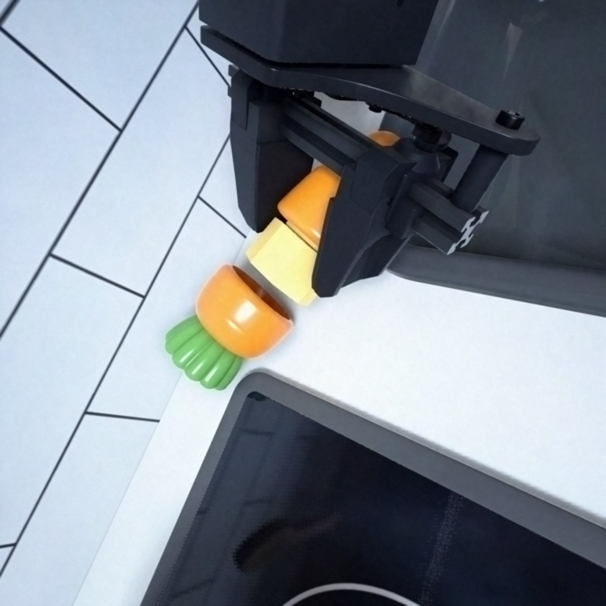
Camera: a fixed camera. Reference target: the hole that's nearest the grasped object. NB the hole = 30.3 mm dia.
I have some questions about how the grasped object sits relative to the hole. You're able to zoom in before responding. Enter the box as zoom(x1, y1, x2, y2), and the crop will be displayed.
zoom(200, 190, 350, 340)
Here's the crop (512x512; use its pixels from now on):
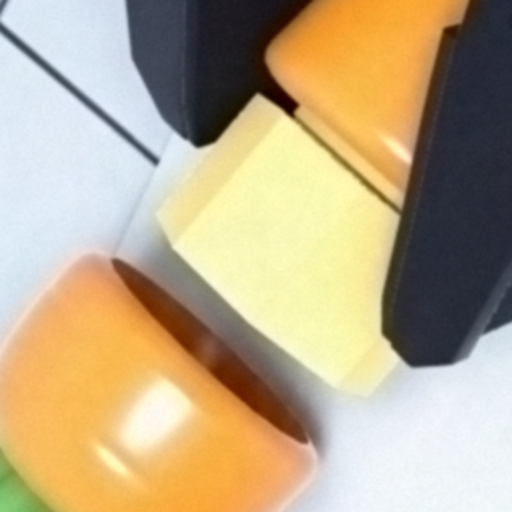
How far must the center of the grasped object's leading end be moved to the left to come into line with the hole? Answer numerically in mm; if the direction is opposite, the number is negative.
0.6
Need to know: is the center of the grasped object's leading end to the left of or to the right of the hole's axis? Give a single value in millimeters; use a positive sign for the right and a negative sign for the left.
0.6
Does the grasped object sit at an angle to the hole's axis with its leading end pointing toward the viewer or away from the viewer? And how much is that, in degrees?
away, 4 degrees
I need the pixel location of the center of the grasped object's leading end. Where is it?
[262, 306]
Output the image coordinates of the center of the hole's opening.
[212, 352]
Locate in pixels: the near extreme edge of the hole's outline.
[199, 364]
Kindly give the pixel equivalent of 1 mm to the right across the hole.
8.8
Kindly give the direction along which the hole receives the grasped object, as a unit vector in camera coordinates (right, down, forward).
[-0.69, 0.72, 0.06]
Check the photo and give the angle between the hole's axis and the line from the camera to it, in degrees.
83 degrees
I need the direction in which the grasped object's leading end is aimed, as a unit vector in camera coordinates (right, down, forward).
[-0.66, 0.74, 0.14]
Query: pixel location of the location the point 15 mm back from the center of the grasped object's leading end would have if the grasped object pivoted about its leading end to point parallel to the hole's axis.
[354, 210]
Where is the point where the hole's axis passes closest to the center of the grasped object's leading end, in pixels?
[259, 303]
